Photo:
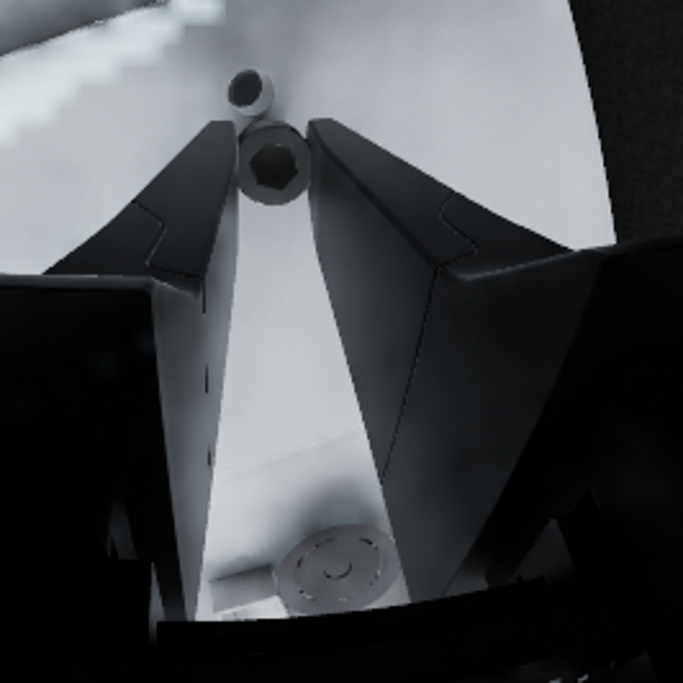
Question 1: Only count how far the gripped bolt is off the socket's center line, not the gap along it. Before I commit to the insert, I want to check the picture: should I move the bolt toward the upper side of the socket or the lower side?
Move it toward the upper side in the picture.
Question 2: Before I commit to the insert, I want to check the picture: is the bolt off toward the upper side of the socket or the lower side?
It's off toward the lower side in the picture.
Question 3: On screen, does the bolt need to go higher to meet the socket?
Yes
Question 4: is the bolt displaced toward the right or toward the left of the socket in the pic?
toward the right
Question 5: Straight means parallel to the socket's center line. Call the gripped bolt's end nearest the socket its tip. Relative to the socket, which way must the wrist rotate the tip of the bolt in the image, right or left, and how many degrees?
Left, 5 degrees
